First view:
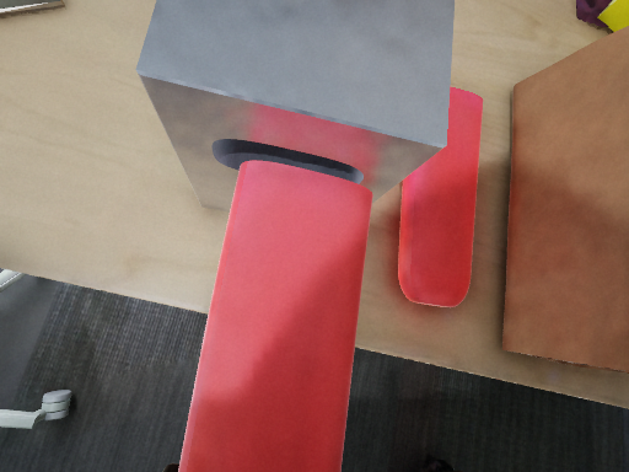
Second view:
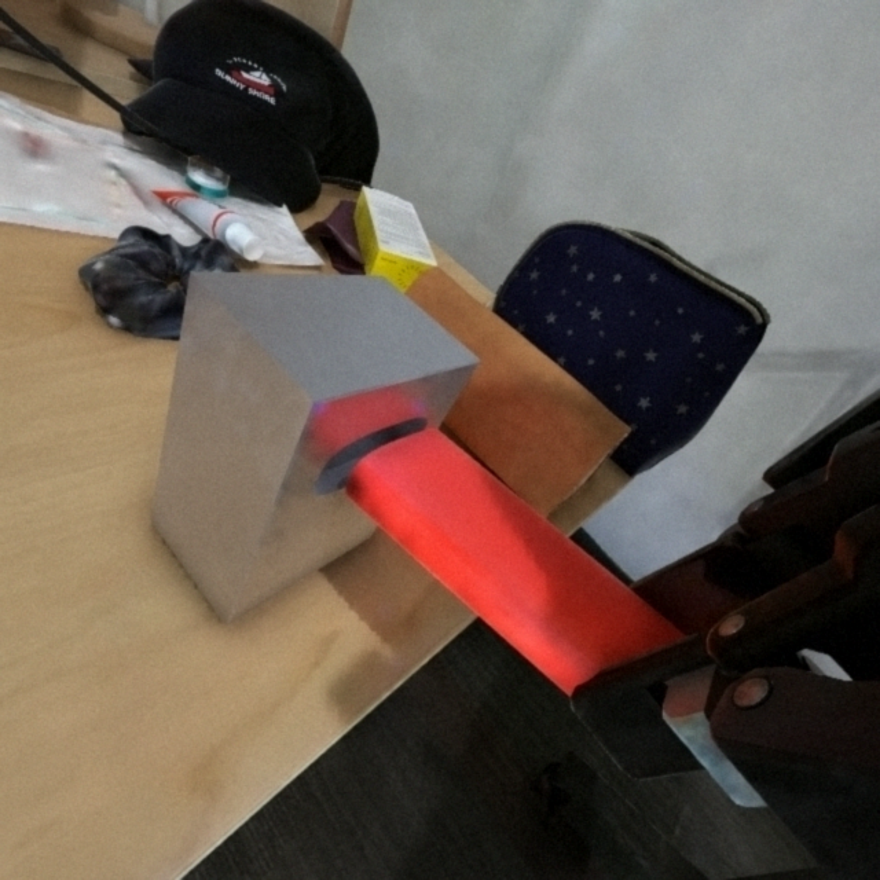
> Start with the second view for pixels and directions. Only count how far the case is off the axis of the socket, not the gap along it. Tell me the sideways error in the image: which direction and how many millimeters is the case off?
Right, 3.0 mm
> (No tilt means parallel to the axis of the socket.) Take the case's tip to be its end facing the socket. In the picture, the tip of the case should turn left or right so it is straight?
right
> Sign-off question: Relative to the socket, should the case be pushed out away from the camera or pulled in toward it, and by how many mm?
In toward the camera, 6.2 mm
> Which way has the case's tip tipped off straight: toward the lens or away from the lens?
Away from the lens, by 6°.
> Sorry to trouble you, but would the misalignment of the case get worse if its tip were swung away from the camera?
Yes
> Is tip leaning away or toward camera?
away
